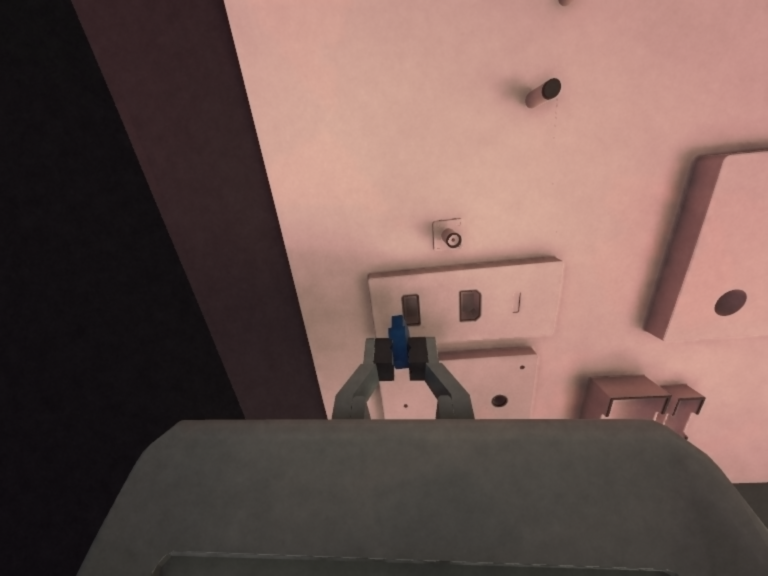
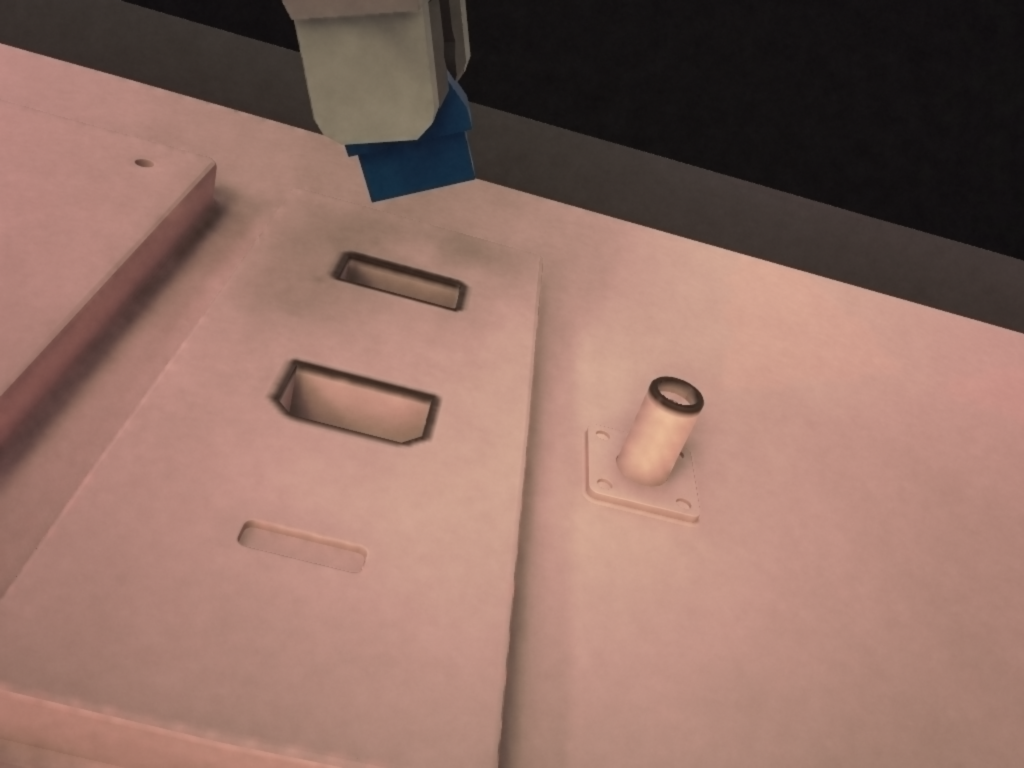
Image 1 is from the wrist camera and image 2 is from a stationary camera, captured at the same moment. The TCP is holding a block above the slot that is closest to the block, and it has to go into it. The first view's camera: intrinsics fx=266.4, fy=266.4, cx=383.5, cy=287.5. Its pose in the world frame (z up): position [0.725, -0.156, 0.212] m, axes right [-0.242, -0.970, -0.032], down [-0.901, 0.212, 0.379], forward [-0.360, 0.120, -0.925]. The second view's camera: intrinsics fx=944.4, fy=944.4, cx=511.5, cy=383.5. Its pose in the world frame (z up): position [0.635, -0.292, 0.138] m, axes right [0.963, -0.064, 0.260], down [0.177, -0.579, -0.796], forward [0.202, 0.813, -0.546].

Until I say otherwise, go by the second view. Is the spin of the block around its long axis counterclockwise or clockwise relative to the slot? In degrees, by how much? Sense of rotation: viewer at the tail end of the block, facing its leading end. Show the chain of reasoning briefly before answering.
Across its leading end, its midline runs from (372, 197) to (475, 173)
Matched to the slot, that would run from (373, 194) to (474, 176)
So it's rolled about 10° counterclockwise
Answer: Counterclockwise, 10 degrees
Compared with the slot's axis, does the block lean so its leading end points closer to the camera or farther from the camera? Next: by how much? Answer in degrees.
Closer, 4 degrees
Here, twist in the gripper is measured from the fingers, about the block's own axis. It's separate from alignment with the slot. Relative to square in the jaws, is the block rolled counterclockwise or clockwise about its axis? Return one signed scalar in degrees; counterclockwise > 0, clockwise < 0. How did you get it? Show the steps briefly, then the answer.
Across its leading end, its midline runs from (372, 197) to (475, 173)
Square in the fingers, that would run from (373, 193) to (474, 177)
So it's rolled about 12° counterclockwise
Answer: 12
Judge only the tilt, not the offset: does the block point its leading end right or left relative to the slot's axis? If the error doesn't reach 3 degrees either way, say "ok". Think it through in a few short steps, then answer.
Leading end at (423, 185)
10 mm back along its center line: (409, 127)
If it were straight, that would be at (436, 129)
The difference has a component of 27.5 px left
At about 6.2 px/mm, that's 27.5 / 6.2 = 4.4 mm
Its tail end leans asin(4.4 / 10) = 26° that way, so its leading end points right
Answer: Right
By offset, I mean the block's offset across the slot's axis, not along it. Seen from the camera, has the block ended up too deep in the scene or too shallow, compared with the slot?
Too deep
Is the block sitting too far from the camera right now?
Yes
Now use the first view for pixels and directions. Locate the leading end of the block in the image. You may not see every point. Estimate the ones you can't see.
(400, 323)
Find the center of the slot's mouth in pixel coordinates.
(411, 310)
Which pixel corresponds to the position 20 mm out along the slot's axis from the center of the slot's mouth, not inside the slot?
(413, 326)
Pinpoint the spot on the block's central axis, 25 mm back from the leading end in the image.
(401, 363)
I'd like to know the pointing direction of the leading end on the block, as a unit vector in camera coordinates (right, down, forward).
[0.02, -0.75, 0.66]
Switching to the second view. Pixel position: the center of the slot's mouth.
(401, 281)
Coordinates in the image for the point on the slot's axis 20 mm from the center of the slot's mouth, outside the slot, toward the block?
(426, 173)
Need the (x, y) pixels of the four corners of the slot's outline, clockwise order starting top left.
(349, 254), (461, 285), (455, 308), (338, 277)
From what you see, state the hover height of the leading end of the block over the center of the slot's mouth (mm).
14.8 mm
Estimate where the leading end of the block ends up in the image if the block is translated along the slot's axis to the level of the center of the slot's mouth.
(406, 261)
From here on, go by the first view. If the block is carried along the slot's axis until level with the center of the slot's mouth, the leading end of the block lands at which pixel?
(400, 312)
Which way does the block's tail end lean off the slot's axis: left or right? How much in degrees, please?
Left, 2 degrees
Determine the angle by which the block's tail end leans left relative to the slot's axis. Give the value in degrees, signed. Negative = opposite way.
2
